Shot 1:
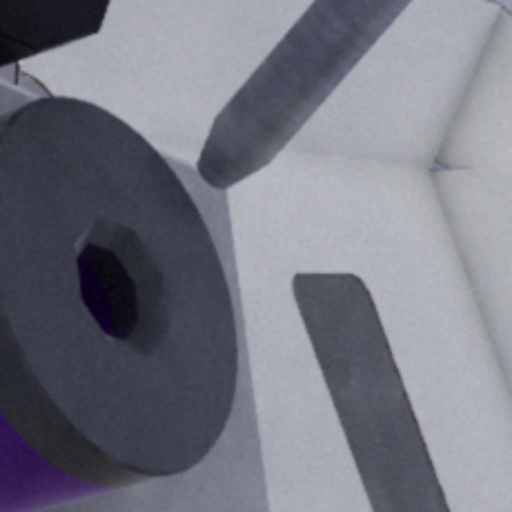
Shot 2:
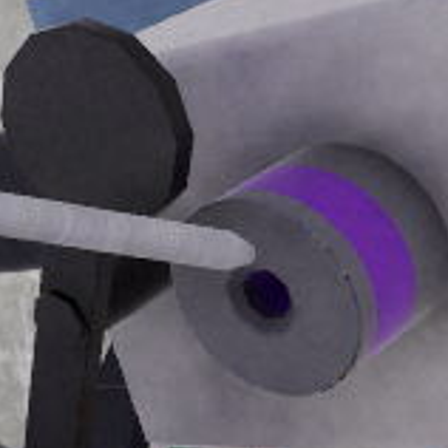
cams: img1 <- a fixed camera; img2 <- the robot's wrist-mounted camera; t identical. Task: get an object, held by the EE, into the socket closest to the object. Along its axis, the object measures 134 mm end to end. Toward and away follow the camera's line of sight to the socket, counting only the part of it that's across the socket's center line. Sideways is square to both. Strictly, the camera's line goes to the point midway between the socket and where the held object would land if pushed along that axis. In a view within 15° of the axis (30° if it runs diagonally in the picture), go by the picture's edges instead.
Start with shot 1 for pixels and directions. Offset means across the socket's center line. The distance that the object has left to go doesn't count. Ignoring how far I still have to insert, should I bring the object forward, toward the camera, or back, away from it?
I should bring it forward.
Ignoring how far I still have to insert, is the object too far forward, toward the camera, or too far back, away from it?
It's too far back.
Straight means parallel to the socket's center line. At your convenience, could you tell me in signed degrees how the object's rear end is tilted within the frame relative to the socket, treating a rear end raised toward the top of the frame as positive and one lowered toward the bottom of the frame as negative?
+28°
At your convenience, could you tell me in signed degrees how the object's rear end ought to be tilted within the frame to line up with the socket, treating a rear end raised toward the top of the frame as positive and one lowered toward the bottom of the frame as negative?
-28°
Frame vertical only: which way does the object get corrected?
Toward the bottom
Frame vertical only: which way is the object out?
Toward the top
